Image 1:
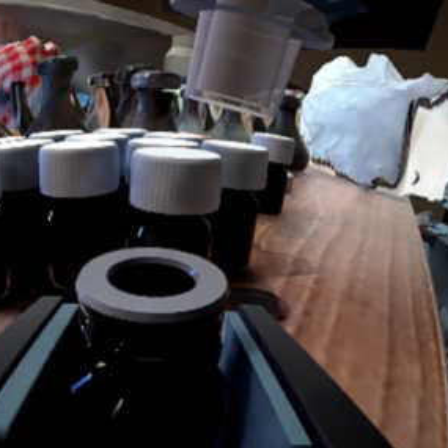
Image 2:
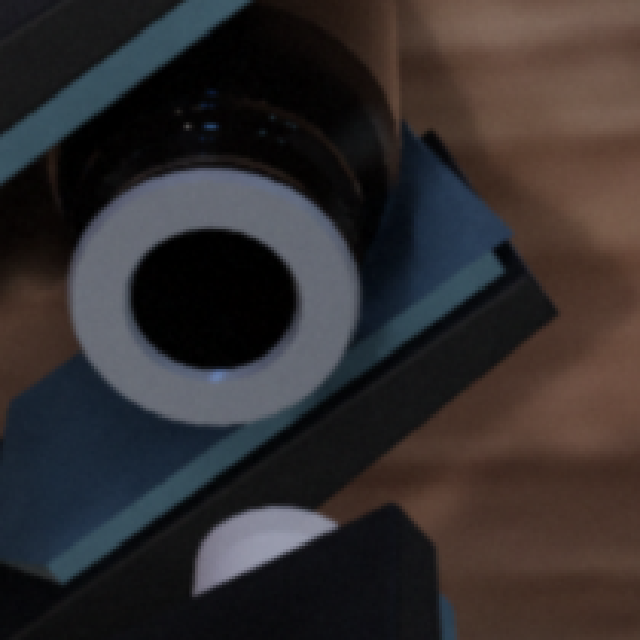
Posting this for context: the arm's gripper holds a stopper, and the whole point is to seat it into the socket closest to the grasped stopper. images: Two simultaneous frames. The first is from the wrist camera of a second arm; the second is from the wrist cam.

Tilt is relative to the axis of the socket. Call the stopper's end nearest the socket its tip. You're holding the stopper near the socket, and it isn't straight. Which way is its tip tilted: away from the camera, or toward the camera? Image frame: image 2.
toward
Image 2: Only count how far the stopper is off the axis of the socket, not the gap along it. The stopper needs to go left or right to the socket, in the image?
Left
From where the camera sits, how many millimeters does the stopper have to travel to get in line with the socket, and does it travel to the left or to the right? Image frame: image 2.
4.9 mm, to the left
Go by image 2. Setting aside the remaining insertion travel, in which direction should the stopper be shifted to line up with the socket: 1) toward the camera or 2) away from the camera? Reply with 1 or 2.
1
